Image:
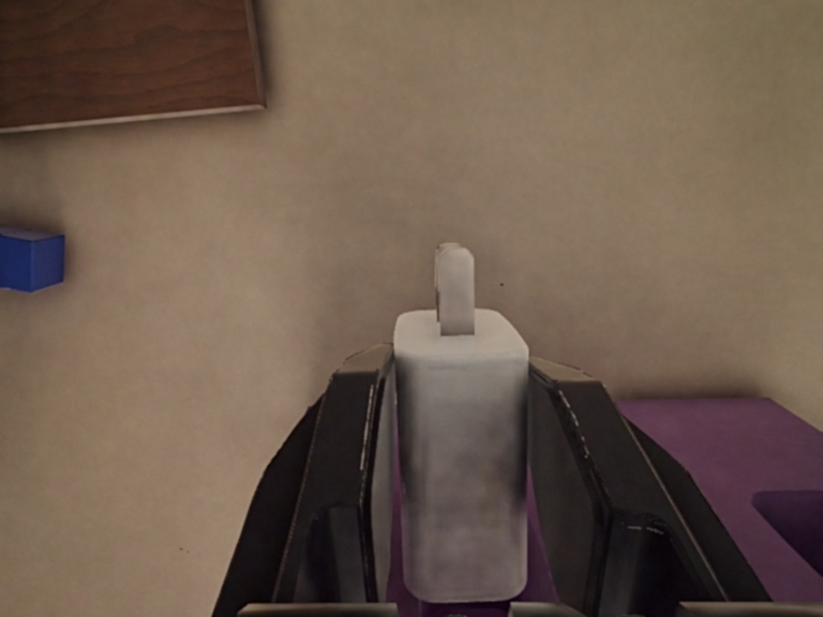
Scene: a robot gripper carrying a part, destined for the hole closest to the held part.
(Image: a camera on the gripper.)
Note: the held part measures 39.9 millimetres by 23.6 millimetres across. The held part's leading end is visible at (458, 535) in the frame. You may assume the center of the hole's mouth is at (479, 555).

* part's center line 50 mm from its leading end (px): (453, 302)
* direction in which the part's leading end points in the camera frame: [0.03, 0.98, 0.18]
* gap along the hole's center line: 5 mm
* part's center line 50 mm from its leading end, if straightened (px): (458, 306)
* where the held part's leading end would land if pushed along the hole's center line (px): (458, 554)
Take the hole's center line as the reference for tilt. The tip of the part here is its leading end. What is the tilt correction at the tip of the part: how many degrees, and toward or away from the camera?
4° away from the camera
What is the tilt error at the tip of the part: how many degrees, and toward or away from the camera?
4° toward the camera
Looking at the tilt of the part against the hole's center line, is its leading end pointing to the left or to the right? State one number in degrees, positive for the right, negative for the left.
1
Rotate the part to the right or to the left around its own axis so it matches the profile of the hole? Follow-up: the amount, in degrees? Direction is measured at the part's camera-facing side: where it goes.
left, 1°
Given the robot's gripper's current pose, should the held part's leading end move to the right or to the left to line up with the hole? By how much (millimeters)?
right, 4 mm
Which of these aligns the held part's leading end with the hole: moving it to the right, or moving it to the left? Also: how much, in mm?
right, 4 mm
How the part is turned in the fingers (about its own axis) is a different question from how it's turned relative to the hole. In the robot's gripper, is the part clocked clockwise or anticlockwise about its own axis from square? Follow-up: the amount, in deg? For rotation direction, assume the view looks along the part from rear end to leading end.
anticlockwise, 2°
